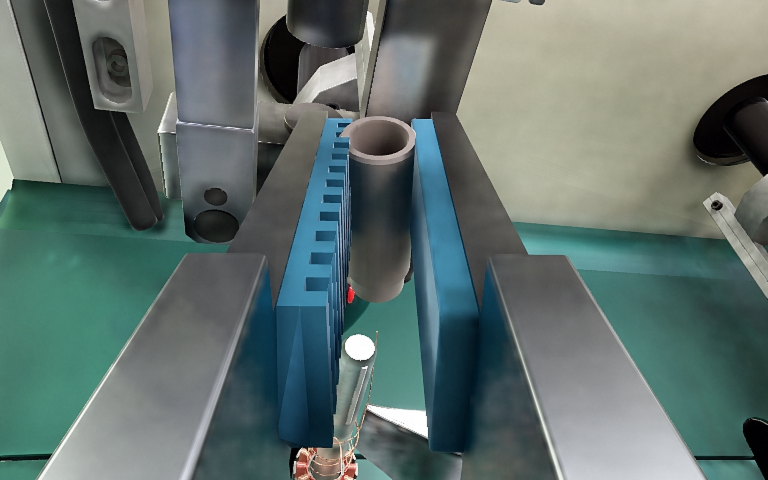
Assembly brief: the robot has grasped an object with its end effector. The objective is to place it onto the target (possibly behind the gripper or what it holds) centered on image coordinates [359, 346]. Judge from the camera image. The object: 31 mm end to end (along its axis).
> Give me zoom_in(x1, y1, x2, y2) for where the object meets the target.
zoom_in(230, 180, 500, 450)
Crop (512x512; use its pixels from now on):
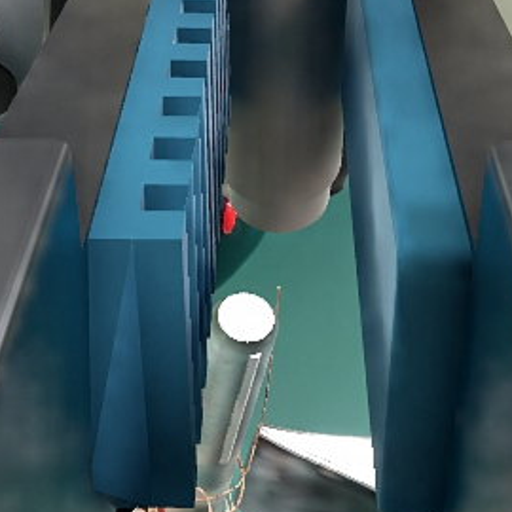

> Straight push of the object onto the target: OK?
Not yet. Swing the object's top 9° right, pivoting on its lower end. Then guide it straight on.
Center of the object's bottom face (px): (279, 193)
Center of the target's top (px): (246, 316)
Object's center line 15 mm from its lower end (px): (280, 75)
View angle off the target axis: 35°
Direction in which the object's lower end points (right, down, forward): [-0.01, 0.70, 0.71]
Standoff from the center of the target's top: 20.7 mm
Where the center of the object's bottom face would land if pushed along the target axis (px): (245, 318)
